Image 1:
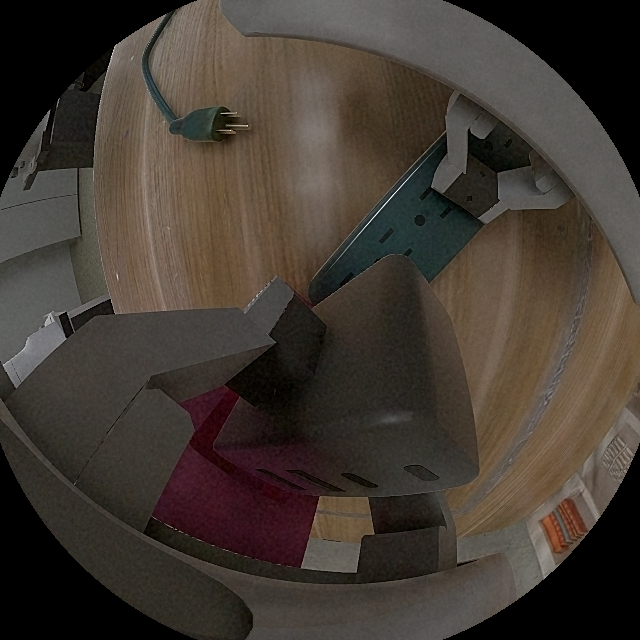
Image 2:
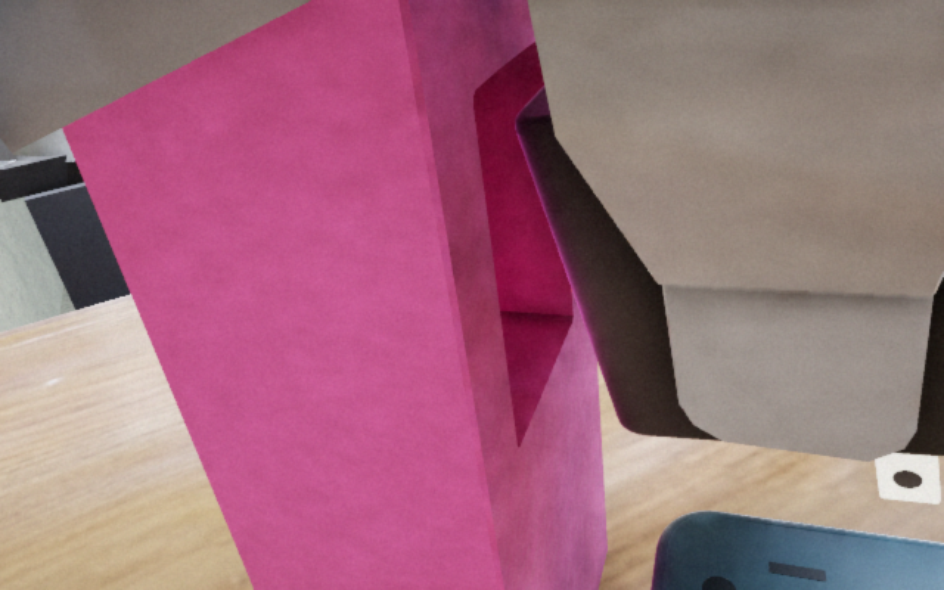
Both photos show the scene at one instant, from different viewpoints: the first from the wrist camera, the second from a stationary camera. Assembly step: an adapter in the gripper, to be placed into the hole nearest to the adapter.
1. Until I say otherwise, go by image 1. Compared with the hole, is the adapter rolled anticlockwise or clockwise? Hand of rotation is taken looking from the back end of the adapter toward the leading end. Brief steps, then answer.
Across its leading end, its midline runs from (245, 388) to (308, 433)
Matched to the hole, that would run from (248, 385) to (307, 437)
So it's rolled about 6° anticlockwise
Final answer: Anticlockwise

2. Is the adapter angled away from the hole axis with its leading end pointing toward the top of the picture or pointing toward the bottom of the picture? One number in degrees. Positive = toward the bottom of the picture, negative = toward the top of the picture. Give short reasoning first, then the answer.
Leading end at (278, 413)
50 mm back along its center line: (435, 353)
If it were straight, that would be at (409, 303)
The difference has a component of 51.2 px toward the bottom of the picture
At about 4.96 px/mm, that's 51.2 / 4.96 = 10.3 mm
Its back end leans asin(10.3 / 50) = 12° that way, so its leading end points toward the top of the picture
Final answer: -12

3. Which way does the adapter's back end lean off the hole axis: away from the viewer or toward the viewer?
Toward
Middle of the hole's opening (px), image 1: (266, 422)
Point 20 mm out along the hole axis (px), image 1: (300, 395)
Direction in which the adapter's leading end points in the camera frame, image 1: [-0.68, 0.46, 0.57]
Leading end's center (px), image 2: (597, 234)
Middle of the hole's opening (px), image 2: (535, 234)
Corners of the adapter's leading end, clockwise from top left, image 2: (583, 37), (661, 307), (611, 427), (501, 123)
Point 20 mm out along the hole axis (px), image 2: (692, 238)
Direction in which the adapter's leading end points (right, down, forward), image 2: [-0.83, 0.04, 0.56]
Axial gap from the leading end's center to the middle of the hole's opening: 8.3 mm
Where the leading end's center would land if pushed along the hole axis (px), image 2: (535, 233)
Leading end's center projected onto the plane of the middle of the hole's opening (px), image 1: (265, 423)

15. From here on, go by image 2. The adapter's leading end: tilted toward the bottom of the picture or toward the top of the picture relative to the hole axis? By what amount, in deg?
6° down

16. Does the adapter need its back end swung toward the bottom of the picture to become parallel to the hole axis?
Yes
